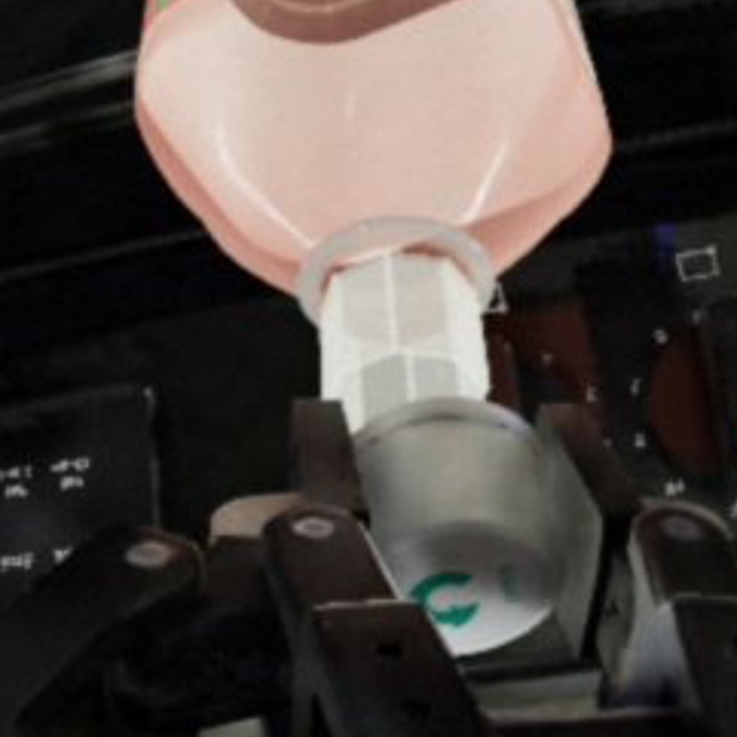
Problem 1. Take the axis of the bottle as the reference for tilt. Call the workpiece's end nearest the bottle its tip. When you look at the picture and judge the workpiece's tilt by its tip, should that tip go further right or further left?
The tip should go further right.

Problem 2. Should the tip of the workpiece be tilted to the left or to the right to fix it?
The tip should be tilted to the right.

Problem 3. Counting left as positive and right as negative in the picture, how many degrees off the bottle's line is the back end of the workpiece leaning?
-3°

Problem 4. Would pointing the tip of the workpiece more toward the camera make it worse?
No

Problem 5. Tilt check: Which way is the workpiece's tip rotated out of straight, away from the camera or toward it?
The tip is rotated 12° away from the camera.

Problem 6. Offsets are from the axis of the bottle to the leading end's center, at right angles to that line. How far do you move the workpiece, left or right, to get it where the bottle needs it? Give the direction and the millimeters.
4.3 mm left

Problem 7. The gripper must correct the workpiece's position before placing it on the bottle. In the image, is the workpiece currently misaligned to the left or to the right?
To the right
